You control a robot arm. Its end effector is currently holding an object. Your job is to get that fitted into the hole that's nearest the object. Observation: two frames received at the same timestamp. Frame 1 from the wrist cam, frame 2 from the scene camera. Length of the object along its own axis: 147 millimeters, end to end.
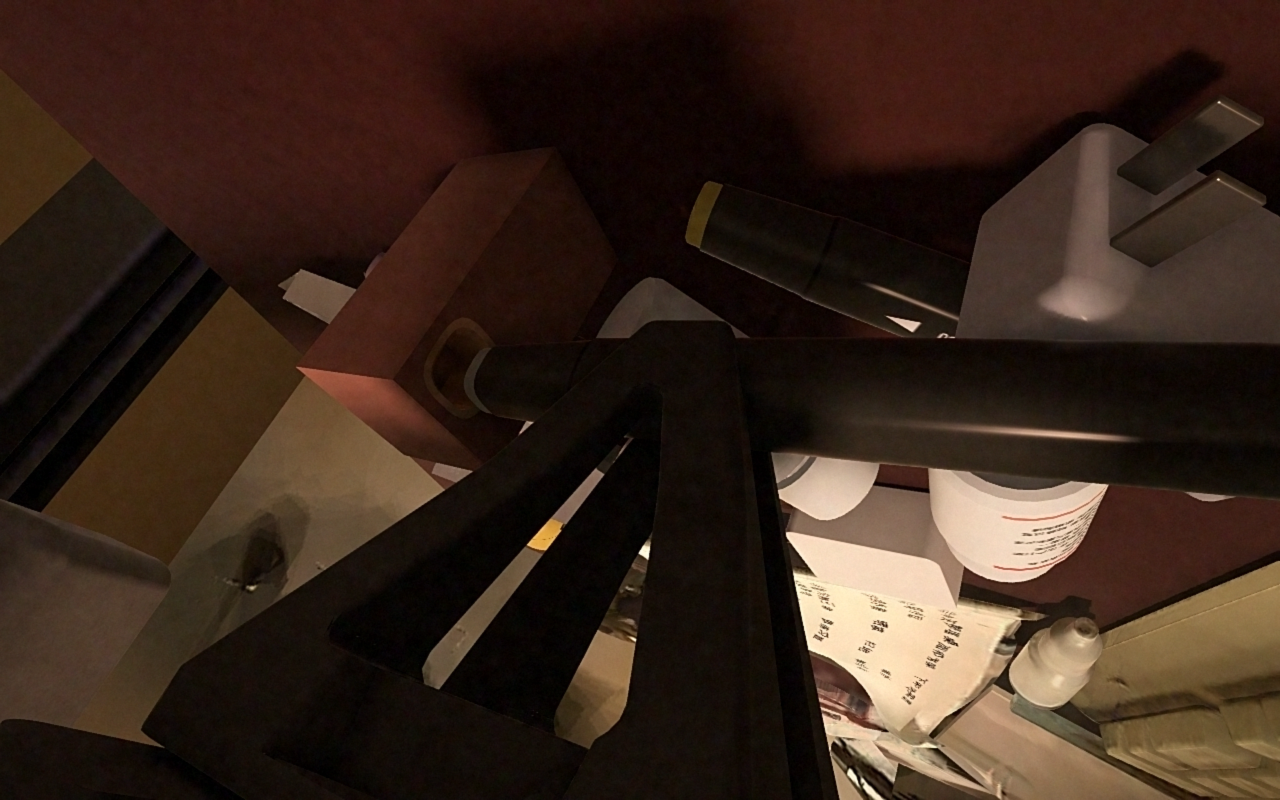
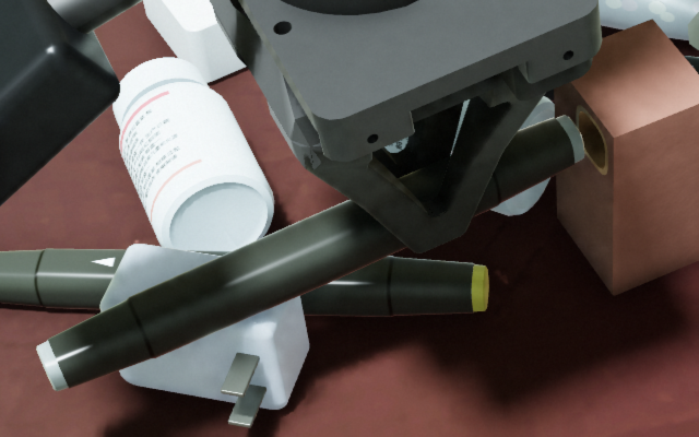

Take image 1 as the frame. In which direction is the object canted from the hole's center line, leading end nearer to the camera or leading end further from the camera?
Nearer
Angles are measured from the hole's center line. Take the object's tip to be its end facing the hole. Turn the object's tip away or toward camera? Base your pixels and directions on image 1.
away
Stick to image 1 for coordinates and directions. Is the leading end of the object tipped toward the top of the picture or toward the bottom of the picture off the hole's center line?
Down
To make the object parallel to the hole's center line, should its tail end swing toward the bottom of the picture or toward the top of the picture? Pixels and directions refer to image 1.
Down
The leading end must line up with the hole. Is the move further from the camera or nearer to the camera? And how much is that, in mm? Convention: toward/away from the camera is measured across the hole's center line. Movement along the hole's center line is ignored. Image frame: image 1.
2.6 mm nearer
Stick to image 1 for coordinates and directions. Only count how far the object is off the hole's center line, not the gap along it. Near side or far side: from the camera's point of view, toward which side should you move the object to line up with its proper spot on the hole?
Near side
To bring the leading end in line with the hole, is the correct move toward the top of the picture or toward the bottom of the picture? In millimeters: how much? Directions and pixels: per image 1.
1.8 mm up
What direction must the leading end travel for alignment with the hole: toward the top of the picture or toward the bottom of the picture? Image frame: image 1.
Up
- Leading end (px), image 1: (485, 380)
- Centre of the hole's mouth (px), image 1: (465, 368)
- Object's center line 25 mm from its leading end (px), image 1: (594, 386)
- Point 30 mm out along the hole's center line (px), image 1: (591, 382)
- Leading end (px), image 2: (575, 136)
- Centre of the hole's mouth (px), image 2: (591, 140)
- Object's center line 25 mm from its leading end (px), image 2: (488, 174)
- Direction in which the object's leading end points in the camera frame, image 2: [0.91, -0.40, 0.14]
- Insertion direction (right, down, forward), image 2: [0.91, -0.36, 0.21]
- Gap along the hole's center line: 3.0 mm
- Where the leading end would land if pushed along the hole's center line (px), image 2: (586, 132)
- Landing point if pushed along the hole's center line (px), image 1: (474, 379)
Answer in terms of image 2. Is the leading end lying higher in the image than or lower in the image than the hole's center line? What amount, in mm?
2.5 mm higher
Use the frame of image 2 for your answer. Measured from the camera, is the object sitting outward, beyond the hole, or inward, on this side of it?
Outward
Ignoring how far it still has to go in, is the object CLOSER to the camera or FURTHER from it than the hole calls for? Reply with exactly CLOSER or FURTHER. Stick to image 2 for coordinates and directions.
FURTHER
